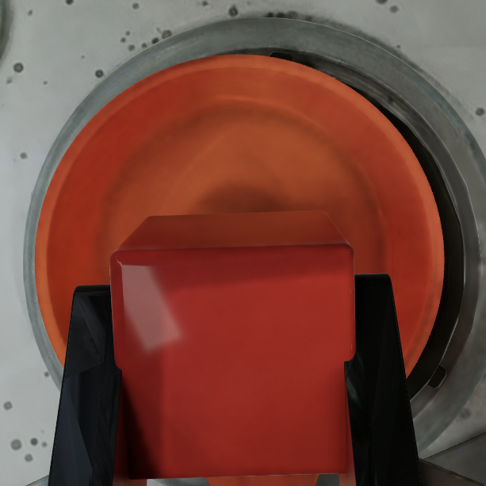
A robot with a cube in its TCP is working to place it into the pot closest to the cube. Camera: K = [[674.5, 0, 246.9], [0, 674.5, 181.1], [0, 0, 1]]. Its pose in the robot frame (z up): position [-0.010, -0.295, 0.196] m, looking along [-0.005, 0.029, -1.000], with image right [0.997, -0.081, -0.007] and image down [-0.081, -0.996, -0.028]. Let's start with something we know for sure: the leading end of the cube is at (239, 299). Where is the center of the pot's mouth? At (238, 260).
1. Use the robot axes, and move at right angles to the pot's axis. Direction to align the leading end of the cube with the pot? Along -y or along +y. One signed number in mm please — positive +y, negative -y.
4

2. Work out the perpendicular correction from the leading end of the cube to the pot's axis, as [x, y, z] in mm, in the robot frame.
[-0.7, 3.5, 0.0]

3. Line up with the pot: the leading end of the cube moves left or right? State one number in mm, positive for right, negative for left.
-1

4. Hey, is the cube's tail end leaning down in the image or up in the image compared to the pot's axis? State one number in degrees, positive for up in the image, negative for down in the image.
-8

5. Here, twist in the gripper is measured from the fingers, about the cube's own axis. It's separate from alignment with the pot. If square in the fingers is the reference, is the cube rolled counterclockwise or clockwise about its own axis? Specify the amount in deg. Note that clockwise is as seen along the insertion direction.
clockwise, 1°

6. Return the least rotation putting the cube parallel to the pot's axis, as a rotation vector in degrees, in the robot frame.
[-8, 1, 0]

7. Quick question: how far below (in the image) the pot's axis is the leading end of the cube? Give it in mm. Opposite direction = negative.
3

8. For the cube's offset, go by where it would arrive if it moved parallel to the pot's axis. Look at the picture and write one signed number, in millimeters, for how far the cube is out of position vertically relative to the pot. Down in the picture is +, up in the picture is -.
+3 mm

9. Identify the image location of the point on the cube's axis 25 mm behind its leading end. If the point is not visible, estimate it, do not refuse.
(235, 354)

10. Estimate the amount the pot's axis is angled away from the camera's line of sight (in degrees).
5°

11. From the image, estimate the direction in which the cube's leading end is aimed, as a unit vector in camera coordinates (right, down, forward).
[0.01, -0.11, 0.99]

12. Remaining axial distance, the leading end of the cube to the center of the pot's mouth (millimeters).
Can't tell exactly when looking along the axis: about 23 to 39 mm. A look from the side would help.

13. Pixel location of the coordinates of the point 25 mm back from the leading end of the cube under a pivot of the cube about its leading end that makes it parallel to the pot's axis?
(235, 328)
